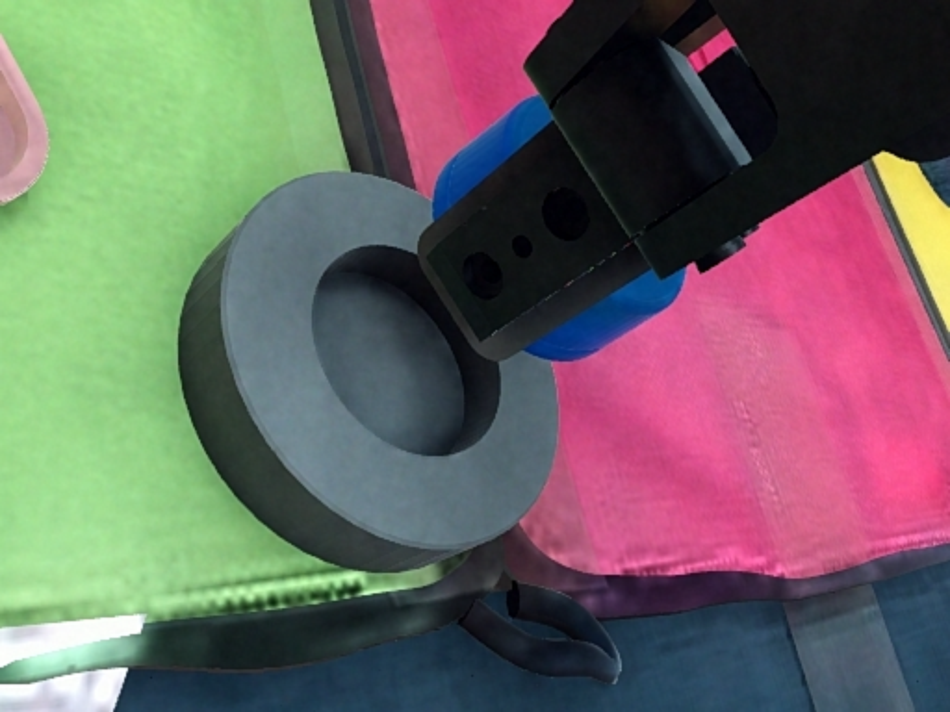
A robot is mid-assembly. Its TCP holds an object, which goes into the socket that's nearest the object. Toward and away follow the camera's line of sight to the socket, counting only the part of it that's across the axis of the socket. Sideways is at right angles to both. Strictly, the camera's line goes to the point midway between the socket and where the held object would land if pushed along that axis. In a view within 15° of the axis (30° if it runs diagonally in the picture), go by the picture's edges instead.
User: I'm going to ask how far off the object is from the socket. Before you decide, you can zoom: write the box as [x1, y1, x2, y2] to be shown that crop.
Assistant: [180, 0, 690, 510]
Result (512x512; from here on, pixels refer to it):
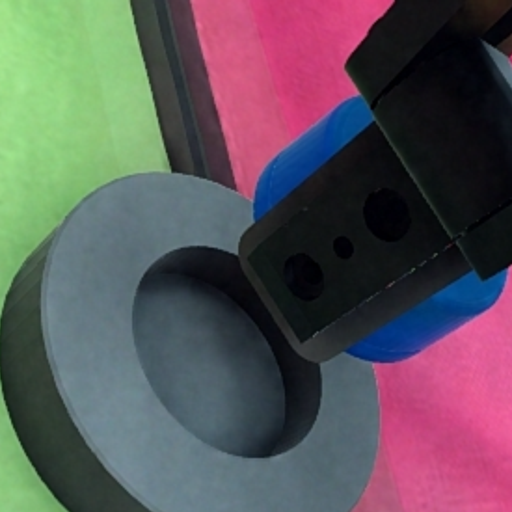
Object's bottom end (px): [346, 256]
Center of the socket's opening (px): [233, 348]
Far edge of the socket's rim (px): [294, 305]
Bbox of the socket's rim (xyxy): [132, 246, 321, 458]
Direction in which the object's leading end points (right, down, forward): [-0.62, 0.40, 0.67]
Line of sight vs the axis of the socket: 45°
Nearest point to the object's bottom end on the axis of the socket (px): [341, 274]
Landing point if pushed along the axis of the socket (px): [239, 331]
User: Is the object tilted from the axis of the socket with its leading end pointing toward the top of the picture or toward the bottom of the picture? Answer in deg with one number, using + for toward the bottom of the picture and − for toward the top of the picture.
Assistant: 0
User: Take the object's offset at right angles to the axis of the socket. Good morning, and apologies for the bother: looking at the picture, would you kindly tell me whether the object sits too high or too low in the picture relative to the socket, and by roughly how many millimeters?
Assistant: Too high, by 2 mm
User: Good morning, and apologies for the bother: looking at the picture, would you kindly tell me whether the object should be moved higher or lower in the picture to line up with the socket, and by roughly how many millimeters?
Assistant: Lower, by 2 mm
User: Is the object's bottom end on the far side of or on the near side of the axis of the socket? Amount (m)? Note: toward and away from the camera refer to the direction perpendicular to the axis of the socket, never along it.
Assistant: Far side, 0.004 m
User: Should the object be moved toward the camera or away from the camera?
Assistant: toward the camera
